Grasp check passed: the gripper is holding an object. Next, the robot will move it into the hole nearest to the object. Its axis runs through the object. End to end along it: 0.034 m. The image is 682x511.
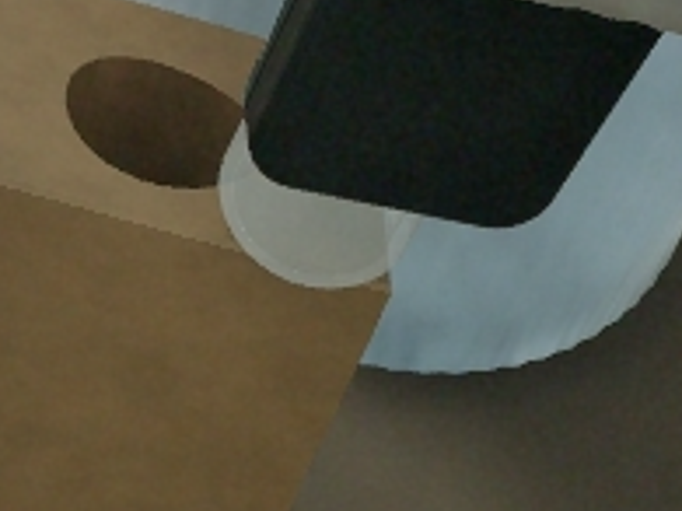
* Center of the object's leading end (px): (310, 210)
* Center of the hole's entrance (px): (163, 121)
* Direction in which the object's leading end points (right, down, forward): [-0.27, 0.72, 0.64]
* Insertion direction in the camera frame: [-0.28, 0.82, 0.50]
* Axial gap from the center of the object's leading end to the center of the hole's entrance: 0.26 cm
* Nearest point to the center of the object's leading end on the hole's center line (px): (172, 97)
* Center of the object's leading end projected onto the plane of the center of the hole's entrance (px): (299, 234)

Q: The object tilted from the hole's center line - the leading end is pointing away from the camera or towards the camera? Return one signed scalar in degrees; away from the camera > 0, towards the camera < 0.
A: 9.6

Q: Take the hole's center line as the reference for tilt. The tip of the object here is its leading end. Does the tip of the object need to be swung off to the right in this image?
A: Yes.

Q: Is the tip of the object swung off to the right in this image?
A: No.

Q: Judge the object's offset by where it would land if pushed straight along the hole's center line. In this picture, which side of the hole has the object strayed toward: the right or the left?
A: It has strayed toward the right.

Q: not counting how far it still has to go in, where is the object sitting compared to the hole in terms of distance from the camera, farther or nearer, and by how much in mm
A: nearer, 7.7 mm
